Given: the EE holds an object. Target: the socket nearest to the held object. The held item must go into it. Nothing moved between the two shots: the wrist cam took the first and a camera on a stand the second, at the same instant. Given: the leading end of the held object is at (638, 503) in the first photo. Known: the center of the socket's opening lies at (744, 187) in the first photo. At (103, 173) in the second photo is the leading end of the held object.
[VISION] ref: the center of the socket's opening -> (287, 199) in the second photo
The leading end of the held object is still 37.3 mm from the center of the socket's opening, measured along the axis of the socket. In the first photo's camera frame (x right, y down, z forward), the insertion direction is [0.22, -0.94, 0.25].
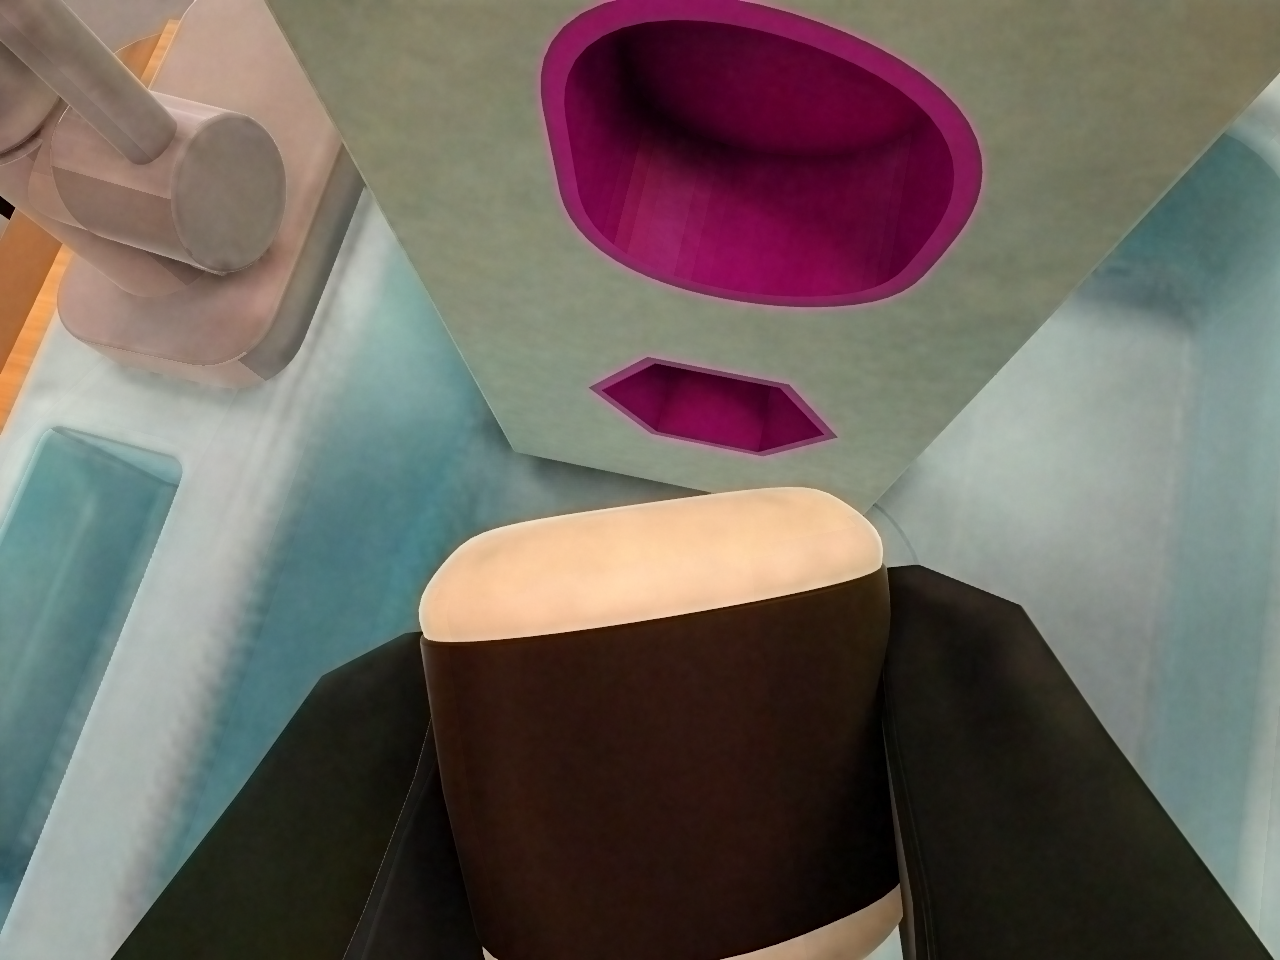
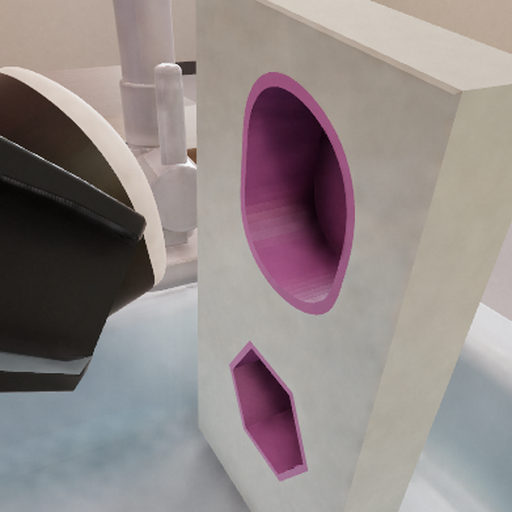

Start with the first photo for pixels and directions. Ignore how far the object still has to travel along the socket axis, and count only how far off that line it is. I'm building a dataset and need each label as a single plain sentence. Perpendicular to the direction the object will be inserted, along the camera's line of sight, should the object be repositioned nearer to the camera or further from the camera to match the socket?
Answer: It should be repositioned further from the camera.
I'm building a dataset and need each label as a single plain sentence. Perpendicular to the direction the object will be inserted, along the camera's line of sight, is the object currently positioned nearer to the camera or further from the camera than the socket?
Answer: It is positioned nearer to the camera.
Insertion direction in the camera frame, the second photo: [0.84, -0.28, 0.46]
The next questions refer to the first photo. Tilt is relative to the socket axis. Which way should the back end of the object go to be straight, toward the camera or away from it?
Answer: Toward the camera, by 13°.
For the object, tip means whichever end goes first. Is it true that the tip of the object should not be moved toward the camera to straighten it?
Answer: Yes
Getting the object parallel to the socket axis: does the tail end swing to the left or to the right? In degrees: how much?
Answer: 21° left
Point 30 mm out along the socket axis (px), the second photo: (152, 229)
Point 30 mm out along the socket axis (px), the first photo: (684, 464)
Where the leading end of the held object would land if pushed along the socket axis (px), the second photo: (286, 143)
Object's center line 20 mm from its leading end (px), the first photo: (674, 755)
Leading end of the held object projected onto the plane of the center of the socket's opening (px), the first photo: (728, 109)
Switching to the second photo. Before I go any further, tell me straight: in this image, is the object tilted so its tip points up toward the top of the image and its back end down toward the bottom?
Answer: Yes
